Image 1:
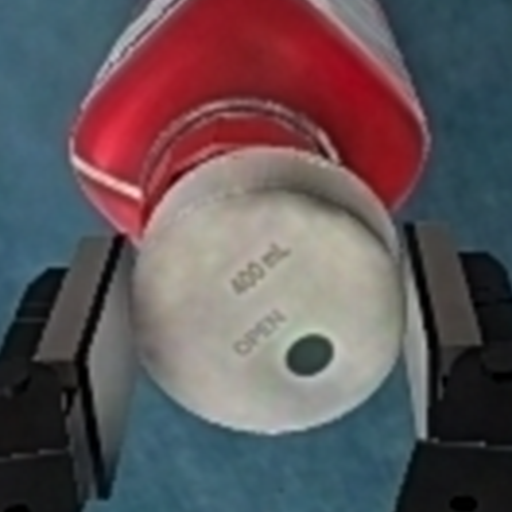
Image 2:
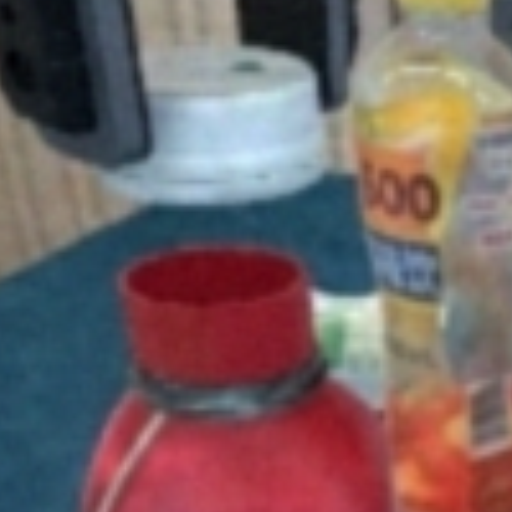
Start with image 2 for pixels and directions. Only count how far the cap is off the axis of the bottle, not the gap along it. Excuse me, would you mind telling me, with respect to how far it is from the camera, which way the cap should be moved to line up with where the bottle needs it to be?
Nearer the camera
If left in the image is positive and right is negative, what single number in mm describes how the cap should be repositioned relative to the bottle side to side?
+2.6 mm
